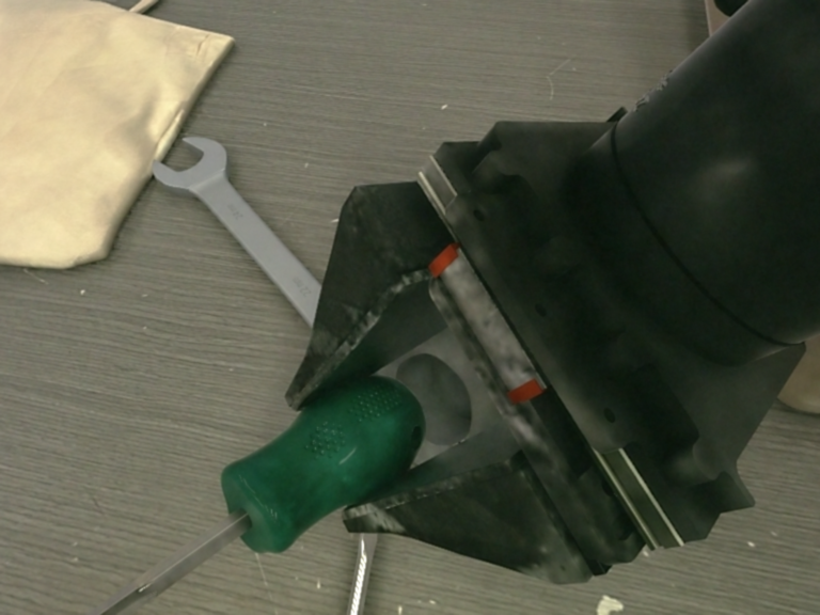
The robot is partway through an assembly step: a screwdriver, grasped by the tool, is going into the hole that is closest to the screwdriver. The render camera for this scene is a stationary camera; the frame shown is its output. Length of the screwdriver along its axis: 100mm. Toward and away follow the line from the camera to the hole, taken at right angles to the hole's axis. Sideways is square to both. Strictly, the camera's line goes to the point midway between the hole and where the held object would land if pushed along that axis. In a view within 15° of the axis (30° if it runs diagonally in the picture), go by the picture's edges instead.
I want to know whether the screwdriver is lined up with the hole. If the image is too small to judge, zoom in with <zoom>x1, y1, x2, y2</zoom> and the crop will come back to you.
<zoom>80, 105, 590, 615</zoom>
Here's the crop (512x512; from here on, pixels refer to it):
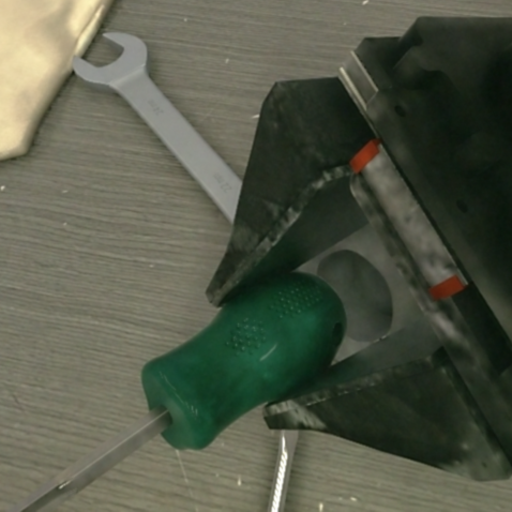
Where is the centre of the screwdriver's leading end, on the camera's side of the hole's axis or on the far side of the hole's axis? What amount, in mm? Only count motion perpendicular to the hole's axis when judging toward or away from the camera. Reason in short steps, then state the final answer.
Leading end at [319, 305], hole at [352, 296]
Gap along the axis ≈ 17.9 mm
Pushed straight in, it lands at [352, 286]
Its miss has a component of 5.1 px towards the camera
Scale that way ≈ 1.94 px/mm
Offset = 5.1 / 1.94 = 2.6 mm
Answer: 2.6 mm to the camera's side
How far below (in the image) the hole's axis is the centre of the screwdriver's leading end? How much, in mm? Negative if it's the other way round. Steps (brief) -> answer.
Leading end at [319, 305], hole at [352, 296]
Gap along the axis ≈ 17.9 mm
Pushed straight in, it lands at [352, 286]
Its miss has a component of 8.6 px up in the image
Scale that way ≈ 2.8 px/mm
Offset = 8.6 / 2.8 = 3.1 mm
Answer: -3.1
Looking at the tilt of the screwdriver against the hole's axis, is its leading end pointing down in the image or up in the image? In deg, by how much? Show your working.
Leading end at [319, 305]
50 mm back along its center line: [197, 392]
If it were straight, that would be at [194, 380]
The difference has a component of 11.8 px down in the image
At about 3.86 px/mm, that's 11.8 / 3.86 = 3.1 mm
Its tail end leans asin(3.1 / 50) = 4° that way, so its leading end points up in the image
Answer: 4° up
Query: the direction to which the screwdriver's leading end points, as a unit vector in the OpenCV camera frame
[0.63, -0.31, 0.71]
